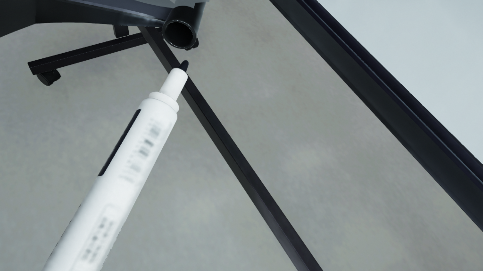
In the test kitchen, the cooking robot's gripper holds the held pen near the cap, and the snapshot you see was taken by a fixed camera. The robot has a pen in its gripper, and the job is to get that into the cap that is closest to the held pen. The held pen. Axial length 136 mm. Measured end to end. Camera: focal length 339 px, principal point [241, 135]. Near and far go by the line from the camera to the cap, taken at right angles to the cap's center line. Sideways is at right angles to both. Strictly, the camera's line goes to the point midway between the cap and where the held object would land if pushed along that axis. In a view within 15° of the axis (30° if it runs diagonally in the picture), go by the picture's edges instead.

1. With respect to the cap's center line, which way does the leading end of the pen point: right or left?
Right
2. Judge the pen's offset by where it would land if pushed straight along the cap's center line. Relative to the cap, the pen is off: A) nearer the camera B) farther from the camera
B
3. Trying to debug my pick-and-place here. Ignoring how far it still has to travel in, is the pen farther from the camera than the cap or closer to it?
Farther
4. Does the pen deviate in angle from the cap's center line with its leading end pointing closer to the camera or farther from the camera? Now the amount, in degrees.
12° closer
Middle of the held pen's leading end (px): [186, 60]
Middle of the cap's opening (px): [178, 35]
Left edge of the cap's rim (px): [164, 29]
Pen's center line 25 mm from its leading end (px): [161, 106]
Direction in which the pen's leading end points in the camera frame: [0.32, -0.82, 0.47]
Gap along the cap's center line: 4 mm
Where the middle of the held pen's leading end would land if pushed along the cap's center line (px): [189, 54]
